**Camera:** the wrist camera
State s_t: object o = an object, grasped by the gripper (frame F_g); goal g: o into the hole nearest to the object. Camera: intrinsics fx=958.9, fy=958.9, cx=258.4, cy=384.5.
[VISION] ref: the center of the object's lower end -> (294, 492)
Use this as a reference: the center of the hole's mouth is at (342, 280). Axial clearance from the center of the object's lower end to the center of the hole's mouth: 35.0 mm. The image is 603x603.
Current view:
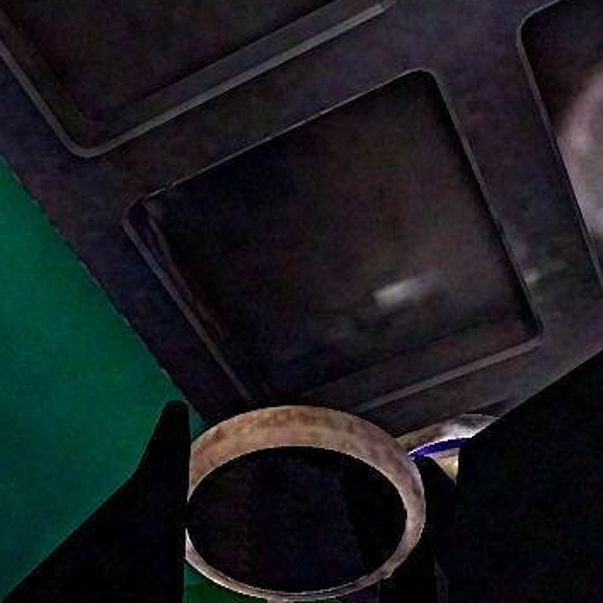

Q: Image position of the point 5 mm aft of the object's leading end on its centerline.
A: (295, 513)

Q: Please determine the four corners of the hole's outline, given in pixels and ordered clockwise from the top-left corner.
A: (114, 213), (431, 61), (548, 341), (276, 441)

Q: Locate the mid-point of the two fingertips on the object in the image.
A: (291, 451)

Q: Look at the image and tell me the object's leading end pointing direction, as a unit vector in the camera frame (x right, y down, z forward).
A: [0.02, -0.65, 0.76]

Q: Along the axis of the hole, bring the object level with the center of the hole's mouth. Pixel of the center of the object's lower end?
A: (291, 367)

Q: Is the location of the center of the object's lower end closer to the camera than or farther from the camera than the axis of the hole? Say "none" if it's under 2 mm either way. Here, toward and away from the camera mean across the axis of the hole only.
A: Farther

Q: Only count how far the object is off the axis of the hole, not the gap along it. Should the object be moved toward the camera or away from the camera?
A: toward the camera

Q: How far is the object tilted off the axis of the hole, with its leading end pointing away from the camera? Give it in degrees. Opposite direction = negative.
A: 0

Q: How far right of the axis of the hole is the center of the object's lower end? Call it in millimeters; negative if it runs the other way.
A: -11.1

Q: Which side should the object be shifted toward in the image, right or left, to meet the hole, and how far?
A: Right, 11.1 mm
